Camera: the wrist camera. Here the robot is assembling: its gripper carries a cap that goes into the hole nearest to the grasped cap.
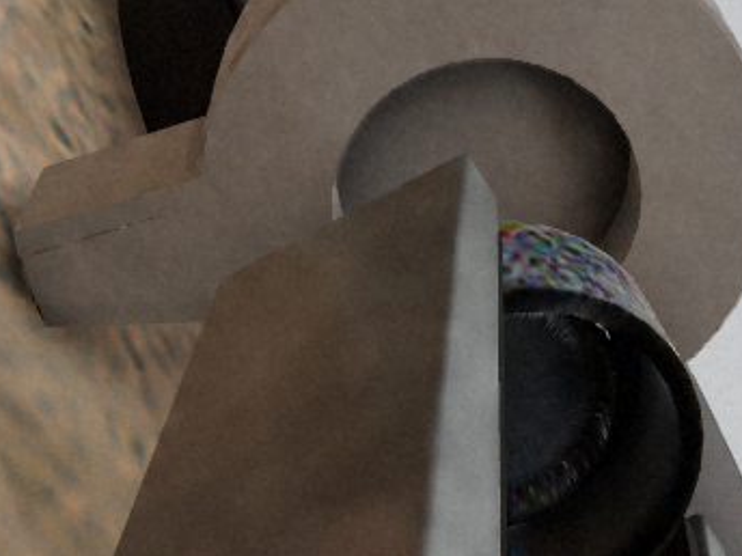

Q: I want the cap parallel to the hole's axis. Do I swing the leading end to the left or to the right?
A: Right
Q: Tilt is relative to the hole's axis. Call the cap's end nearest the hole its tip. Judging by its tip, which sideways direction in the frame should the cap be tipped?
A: Right
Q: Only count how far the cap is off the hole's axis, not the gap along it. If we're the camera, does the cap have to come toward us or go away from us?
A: toward us
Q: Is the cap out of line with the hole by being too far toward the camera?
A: No
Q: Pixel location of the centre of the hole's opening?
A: (486, 206)
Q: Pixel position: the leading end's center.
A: (487, 380)
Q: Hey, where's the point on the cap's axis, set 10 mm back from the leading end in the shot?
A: (509, 443)
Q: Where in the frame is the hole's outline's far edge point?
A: (501, 340)
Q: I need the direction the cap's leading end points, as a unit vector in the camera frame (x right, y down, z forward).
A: [-0.13, -0.43, 0.89]
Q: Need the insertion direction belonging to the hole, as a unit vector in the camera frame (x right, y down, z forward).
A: [-0.02, -0.50, 0.87]
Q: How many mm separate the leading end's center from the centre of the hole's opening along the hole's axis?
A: 29.0 mm
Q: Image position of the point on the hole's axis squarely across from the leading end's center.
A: (506, 362)
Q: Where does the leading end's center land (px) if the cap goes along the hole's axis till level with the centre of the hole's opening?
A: (470, 222)
